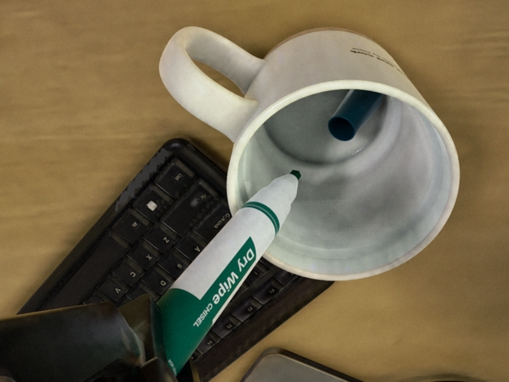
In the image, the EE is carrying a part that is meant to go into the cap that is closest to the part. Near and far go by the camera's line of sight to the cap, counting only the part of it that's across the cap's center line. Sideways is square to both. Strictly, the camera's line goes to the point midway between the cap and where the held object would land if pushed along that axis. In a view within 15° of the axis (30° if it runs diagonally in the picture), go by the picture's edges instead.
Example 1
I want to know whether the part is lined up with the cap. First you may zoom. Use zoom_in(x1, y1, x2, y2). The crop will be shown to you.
zoom_in(240, 70, 370, 200)
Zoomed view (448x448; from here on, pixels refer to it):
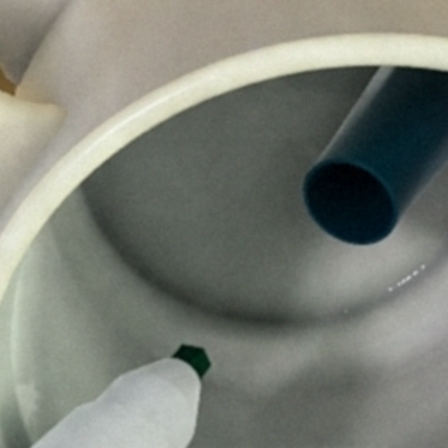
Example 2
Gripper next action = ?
Swing the part's rear end 8° away from the camera, pivoting on its leading end. Shift the part 4.4 mm right and 5.6 mm toward the camera. Then push it straight in.
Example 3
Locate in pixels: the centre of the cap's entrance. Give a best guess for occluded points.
(349, 202)
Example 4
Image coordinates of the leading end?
(195, 350)
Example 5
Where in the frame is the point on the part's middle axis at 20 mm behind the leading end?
(128, 433)
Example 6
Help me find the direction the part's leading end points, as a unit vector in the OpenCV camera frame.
[0.47, -0.54, 0.70]
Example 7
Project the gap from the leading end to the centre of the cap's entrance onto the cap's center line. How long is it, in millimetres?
34.6 mm
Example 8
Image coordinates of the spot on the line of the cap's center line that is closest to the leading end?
(239, 348)
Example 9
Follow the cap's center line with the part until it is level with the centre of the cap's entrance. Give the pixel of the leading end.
(306, 207)
